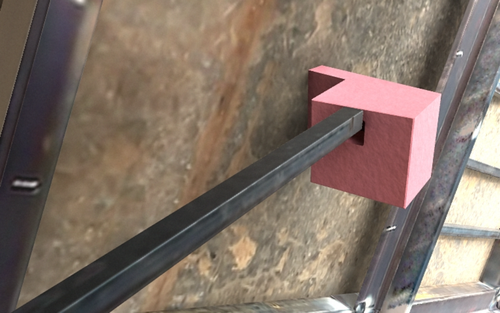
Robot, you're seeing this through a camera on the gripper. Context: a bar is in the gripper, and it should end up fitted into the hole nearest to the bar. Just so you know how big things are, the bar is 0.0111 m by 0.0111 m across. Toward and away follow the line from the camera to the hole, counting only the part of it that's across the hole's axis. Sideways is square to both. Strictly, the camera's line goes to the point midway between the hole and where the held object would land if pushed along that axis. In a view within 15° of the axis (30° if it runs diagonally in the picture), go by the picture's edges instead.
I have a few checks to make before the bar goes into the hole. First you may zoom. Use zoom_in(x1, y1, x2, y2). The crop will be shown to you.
zoom_in(310, 60, 420, 170)
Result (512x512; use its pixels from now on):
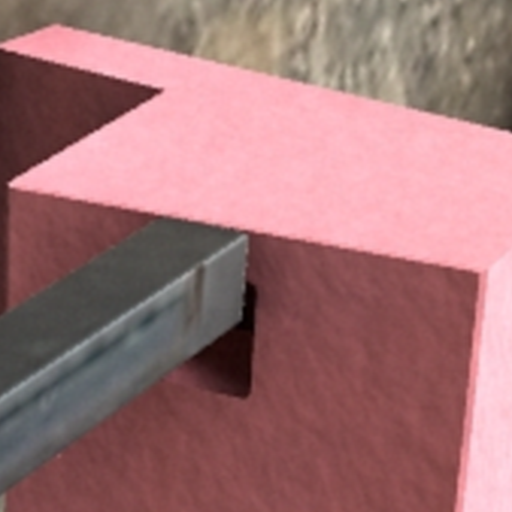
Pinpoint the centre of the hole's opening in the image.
[195, 330]
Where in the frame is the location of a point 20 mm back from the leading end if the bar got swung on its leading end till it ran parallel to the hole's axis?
[121, 326]
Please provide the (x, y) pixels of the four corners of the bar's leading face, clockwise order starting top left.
[160, 213], [250, 230], [243, 322], [155, 303]
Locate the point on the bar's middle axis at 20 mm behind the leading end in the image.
[120, 322]
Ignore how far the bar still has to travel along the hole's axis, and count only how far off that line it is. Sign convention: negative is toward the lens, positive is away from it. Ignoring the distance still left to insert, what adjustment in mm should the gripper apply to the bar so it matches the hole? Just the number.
7
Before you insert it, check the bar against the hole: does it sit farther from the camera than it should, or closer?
Closer
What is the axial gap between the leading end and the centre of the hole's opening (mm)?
2
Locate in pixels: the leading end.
[202, 267]
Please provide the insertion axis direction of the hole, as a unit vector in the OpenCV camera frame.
[0.58, -0.37, 0.72]
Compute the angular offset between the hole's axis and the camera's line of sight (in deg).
32.7
